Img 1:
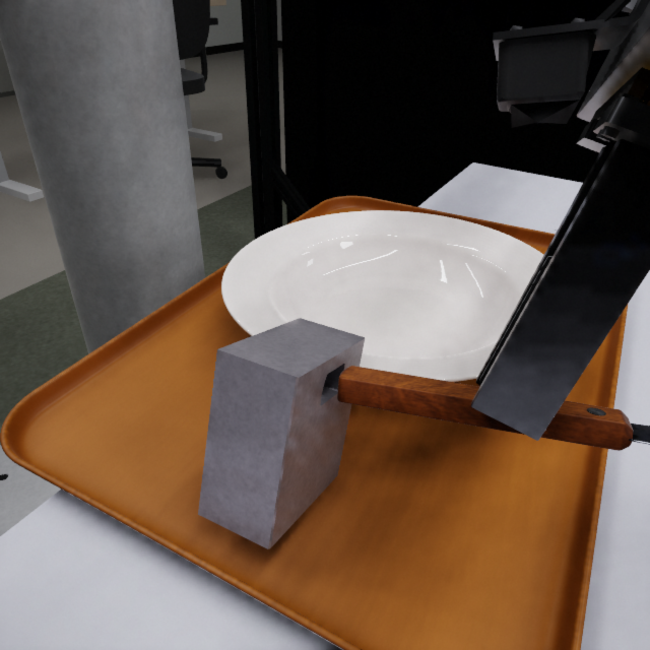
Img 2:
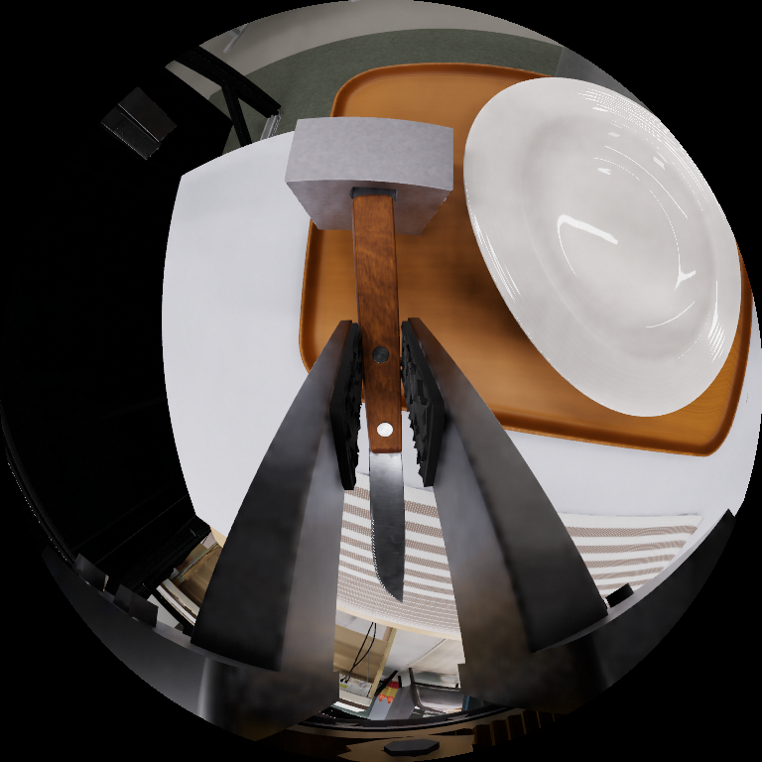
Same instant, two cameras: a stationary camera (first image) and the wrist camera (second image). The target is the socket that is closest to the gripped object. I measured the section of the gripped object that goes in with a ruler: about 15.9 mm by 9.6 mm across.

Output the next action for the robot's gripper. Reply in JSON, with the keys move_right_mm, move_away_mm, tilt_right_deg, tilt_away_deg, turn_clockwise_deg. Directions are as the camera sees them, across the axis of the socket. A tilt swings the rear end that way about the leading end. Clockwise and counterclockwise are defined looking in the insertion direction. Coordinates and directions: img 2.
{"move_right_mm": 0.4, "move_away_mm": 1.8, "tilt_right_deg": -7, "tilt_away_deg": 7, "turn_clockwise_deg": 2}
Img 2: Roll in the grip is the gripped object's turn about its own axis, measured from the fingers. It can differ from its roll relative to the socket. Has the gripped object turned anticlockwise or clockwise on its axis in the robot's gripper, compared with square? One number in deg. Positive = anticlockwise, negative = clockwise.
1
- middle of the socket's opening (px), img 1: (332, 384)
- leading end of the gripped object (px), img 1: (341, 382)
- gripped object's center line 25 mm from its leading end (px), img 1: (406, 393)
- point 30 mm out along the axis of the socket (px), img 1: (406, 409)
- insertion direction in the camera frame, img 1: [-0.89, -0.27, 0.37]
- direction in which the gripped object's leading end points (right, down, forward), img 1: [-0.95, -0.13, 0.29]
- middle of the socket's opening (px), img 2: (373, 194)
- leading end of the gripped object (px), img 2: (371, 199)
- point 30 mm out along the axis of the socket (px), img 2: (367, 263)
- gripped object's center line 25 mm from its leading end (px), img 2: (374, 257)
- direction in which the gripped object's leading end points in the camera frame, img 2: [-0.05, -0.98, -0.17]
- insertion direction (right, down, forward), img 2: [0.07, -0.96, -0.27]
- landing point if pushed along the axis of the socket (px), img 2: (372, 192)
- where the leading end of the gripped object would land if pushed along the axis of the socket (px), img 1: (333, 379)
